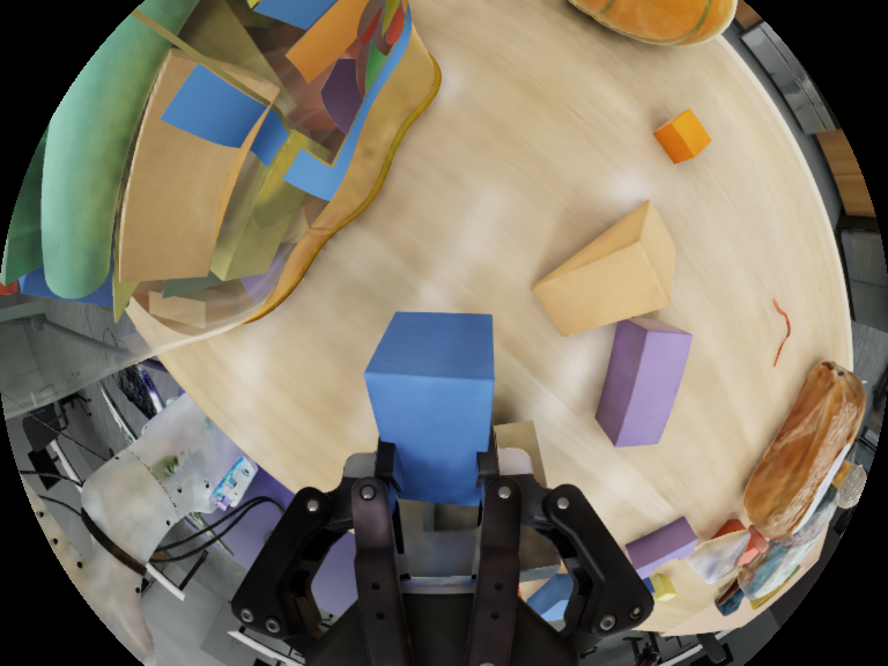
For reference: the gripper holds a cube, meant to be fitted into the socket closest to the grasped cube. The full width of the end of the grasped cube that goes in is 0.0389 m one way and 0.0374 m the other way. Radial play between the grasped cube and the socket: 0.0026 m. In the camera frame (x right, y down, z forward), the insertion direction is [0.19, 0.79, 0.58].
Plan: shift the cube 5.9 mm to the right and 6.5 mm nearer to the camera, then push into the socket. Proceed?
No. Tilt the cube's tail end 10 deg to the left, pivoting on its leading end. Twist it 6 deg anticlockwise, as seen from its tail end. Then make that move, and guide it straight in.
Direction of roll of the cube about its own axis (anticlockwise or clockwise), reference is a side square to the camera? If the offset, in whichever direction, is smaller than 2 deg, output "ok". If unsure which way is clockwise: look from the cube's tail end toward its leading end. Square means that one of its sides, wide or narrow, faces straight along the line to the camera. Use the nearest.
Clockwise
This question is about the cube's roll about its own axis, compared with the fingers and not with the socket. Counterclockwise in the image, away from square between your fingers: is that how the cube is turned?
No
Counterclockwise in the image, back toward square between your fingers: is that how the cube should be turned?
Yes
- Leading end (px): (443, 469)
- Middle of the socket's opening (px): (464, 490)
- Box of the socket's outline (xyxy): [422, 450, 510, 531]
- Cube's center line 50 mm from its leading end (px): (438, 395)
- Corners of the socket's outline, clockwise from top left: (426, 458), (501, 450), (510, 525), (422, 531)
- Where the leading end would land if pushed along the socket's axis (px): (449, 484)
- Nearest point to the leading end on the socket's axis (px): (459, 475)
